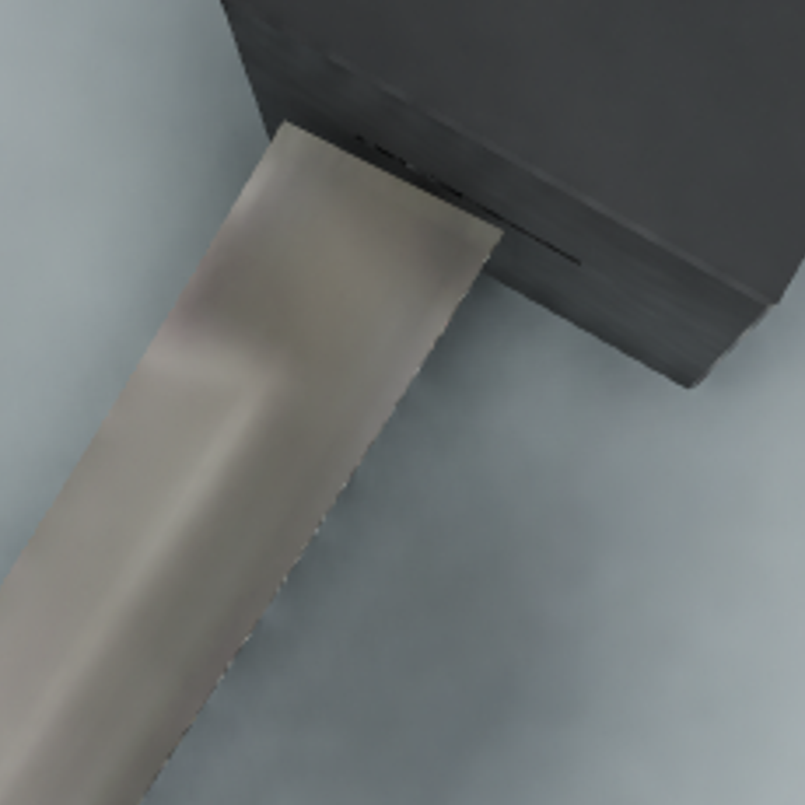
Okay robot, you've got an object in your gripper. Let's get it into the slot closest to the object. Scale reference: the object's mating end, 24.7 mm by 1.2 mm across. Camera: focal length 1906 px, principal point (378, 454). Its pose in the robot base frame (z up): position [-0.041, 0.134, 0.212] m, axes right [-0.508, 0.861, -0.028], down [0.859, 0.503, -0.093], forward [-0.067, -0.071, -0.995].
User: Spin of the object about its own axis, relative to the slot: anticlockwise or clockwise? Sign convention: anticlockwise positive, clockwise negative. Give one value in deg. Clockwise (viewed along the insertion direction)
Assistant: 4

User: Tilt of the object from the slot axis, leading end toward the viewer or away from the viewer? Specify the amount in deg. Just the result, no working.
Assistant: Toward, 2°

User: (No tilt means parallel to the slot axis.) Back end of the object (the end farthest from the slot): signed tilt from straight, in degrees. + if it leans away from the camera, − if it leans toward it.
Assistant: 2°

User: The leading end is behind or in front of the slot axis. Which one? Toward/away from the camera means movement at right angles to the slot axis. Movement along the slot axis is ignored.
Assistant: Behind

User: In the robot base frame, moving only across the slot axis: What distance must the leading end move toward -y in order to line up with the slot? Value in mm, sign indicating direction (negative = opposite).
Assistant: -7.9

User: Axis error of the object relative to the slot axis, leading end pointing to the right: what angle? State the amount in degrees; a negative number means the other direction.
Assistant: 0

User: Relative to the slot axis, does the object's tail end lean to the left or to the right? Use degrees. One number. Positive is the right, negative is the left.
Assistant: 0

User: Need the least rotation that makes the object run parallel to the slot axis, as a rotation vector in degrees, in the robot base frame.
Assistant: [0, -2, 1]

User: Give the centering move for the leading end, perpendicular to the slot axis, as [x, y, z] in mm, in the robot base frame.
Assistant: [0.0, 7.9, 4.0]

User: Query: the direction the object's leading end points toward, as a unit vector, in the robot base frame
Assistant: [-1.00, 0.01, 0.03]

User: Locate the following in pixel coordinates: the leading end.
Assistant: (396, 171)

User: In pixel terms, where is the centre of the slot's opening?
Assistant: (467, 199)

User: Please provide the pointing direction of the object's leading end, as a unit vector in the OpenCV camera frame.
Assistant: [0.51, -0.86, 0.03]

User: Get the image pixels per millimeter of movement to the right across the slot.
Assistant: 10.3

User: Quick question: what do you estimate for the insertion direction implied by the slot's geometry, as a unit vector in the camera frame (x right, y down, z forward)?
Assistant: [0.51, -0.86, 0.07]

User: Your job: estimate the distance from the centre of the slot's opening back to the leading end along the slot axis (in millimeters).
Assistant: 0.3 mm

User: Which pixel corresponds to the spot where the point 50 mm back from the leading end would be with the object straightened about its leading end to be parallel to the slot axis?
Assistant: (136, 606)

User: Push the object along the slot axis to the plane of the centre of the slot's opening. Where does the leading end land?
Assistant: (397, 169)
